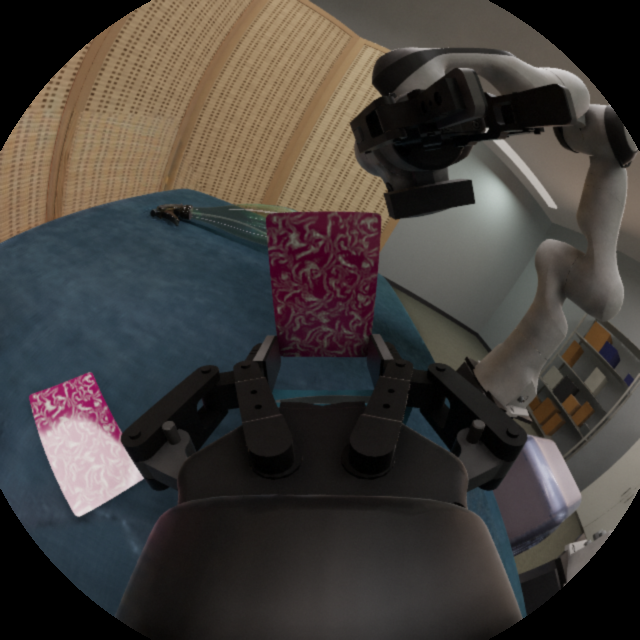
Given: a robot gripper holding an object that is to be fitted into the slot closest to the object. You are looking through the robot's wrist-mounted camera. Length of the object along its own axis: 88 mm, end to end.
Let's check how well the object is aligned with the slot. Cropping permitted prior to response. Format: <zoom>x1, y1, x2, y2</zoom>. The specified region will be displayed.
<zoom>170, 140, 490, 460</zoom>
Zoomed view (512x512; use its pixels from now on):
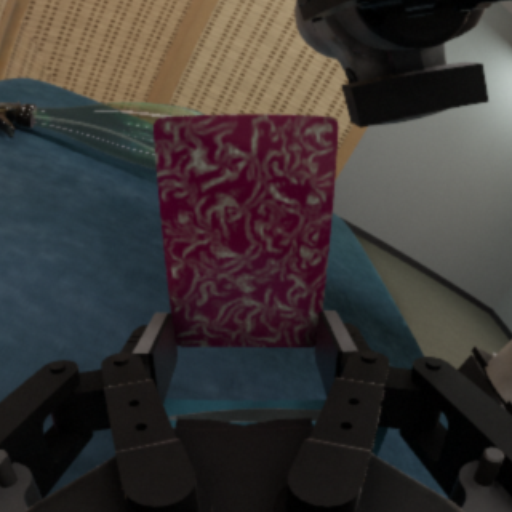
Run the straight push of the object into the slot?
Not yet. Move the object 7.4 mm right and 29.9 mm closer to the camera. Then slide it straight in.
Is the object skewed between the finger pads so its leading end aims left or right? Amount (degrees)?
left, 1 degree
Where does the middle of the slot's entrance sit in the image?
[264, 415]
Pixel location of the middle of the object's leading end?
[246, 347]
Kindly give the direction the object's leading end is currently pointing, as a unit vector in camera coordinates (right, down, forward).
[0.01, 0.86, 0.50]
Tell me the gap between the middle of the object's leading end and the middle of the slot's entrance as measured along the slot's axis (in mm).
6.3 mm
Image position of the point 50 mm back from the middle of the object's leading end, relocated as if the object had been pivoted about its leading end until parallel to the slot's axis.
[246, 229]
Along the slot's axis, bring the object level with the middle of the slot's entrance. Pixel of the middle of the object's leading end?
[246, 359]
